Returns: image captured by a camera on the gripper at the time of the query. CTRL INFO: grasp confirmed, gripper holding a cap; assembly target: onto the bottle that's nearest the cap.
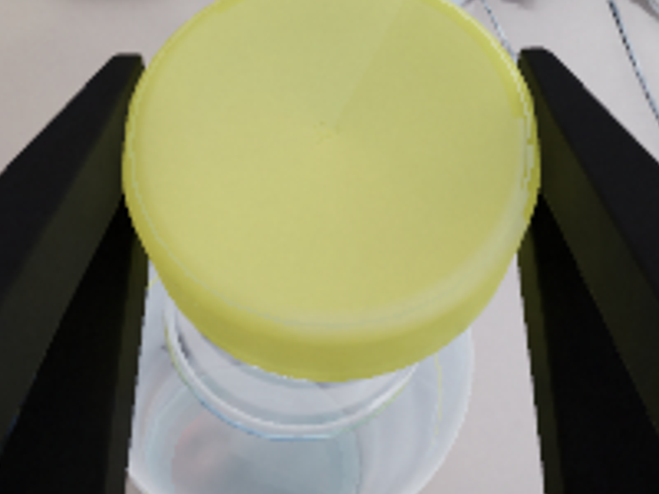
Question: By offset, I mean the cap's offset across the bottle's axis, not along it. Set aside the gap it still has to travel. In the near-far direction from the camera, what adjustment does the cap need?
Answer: Move it farther from the camera.
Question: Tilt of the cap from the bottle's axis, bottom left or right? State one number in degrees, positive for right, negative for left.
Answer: +6
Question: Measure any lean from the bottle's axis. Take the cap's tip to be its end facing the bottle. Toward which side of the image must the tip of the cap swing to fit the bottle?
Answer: Left
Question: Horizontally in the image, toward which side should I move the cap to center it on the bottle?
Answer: The left.
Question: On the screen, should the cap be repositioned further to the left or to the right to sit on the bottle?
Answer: It should be repositioned further to the left.
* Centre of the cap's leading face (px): (332, 203)
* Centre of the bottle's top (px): (310, 260)
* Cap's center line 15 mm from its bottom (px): (331, 145)
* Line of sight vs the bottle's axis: 19°
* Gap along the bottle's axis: 28 mm
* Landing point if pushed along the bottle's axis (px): (312, 278)
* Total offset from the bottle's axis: 3 mm
